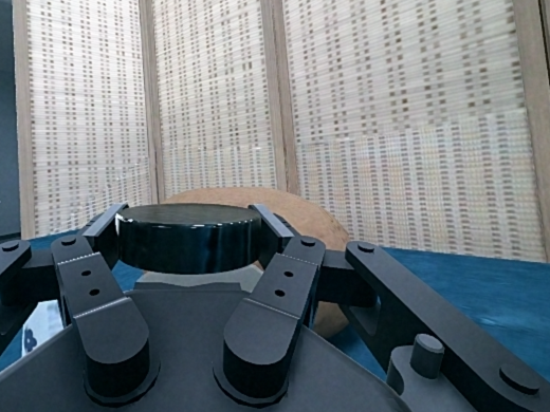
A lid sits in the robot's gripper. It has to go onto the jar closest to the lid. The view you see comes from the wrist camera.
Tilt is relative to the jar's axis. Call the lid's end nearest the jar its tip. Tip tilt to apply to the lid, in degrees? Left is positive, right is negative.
-5°

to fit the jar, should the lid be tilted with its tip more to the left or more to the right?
right

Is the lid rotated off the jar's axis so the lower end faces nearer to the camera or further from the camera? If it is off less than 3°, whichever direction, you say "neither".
neither

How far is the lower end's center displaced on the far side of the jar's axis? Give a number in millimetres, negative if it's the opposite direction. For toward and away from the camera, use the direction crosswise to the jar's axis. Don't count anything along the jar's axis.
3.0

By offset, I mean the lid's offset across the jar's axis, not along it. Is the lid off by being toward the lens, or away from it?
Away from the lens, 3.0 mm.
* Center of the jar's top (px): (199, 276)
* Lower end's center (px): (188, 249)
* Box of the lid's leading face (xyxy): [115, 233, 260, 275]
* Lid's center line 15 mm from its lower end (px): (188, 216)
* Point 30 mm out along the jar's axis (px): (193, 209)
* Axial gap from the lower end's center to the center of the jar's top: 11.8 mm
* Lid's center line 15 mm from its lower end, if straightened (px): (185, 216)
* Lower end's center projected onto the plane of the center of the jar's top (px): (190, 275)
